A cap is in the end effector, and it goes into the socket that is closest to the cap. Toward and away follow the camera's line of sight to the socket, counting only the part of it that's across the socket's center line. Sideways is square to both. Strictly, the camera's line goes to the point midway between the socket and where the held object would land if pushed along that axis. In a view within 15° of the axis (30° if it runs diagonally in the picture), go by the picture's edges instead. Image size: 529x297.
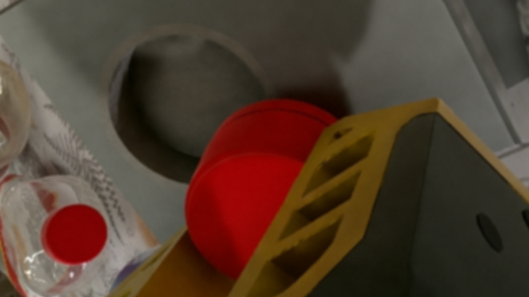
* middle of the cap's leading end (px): (287, 170)
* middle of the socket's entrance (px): (190, 114)
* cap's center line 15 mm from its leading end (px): (271, 219)
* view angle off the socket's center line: 33°
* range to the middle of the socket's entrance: 13.0 cm
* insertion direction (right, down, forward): [0.15, -0.45, 0.88]
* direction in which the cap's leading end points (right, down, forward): [0.15, -0.45, 0.88]
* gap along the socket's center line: 3.9 mm
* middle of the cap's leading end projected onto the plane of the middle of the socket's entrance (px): (290, 158)
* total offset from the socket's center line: 20.7 mm
